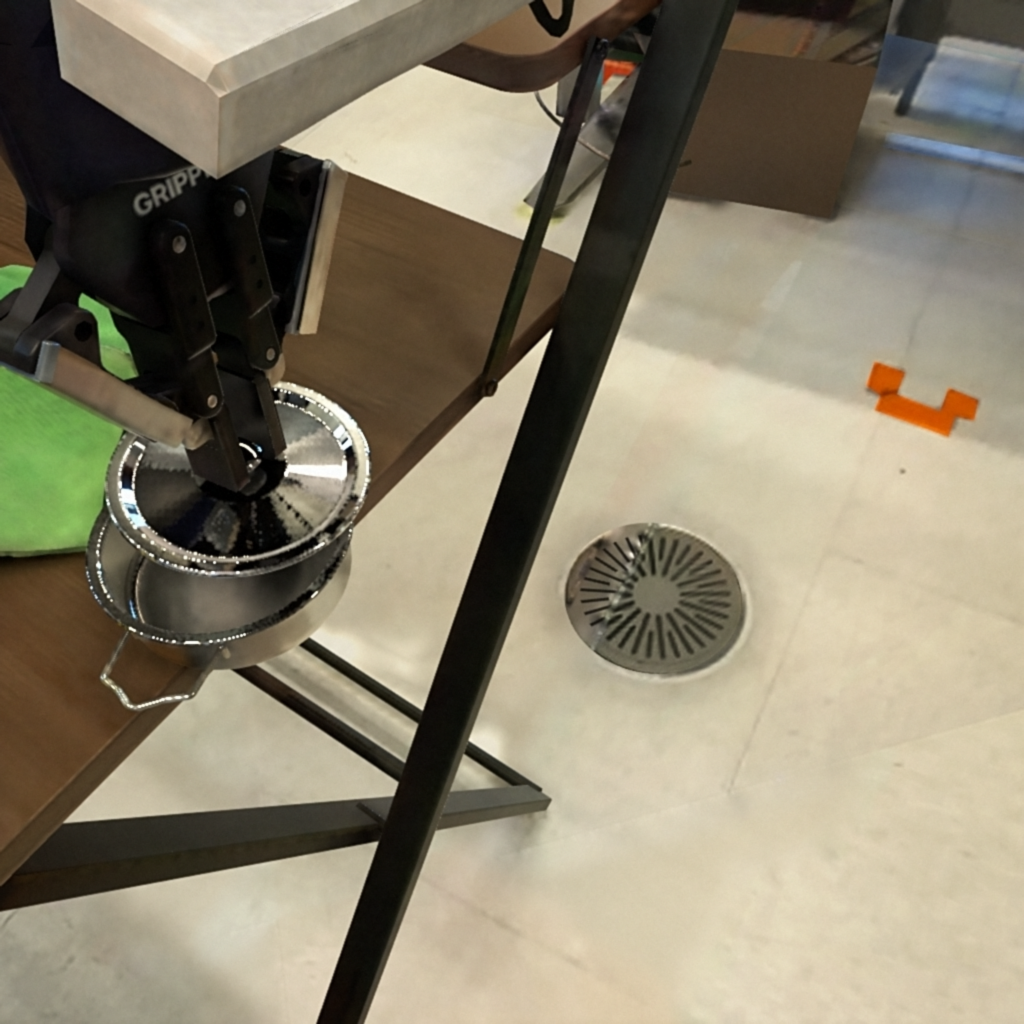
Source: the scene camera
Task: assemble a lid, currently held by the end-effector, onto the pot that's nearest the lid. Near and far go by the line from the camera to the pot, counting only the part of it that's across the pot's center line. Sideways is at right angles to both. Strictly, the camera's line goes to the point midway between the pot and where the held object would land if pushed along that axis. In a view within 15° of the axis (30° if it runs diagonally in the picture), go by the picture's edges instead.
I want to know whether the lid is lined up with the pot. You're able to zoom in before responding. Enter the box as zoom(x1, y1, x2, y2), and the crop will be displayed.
zoom(0, 140, 620, 760)
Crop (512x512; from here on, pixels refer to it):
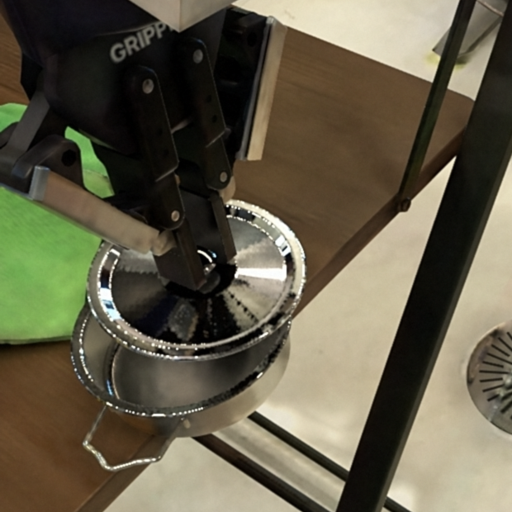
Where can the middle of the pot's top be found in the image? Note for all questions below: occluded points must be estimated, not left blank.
(182, 321)
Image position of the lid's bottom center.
(199, 275)
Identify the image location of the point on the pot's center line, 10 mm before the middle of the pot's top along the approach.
(176, 307)
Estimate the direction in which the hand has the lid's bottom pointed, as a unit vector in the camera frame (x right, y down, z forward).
[-0.08, 0.61, 0.78]
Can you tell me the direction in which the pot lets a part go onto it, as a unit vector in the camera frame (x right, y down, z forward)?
[0.03, 0.62, 0.78]
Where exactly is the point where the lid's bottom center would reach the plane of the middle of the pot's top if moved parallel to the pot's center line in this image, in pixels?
(202, 283)
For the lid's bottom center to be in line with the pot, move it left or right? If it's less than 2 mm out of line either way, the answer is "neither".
left
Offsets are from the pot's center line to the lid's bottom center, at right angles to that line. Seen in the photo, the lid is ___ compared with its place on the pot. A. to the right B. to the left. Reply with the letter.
A
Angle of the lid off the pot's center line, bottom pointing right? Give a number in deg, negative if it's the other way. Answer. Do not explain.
-6
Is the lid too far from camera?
Yes
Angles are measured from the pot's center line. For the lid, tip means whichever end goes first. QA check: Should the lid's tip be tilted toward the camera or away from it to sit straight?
The tip should be tilted 3° toward the camera.
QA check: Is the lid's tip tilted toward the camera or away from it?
The tip is tilted 3° away from the camera.
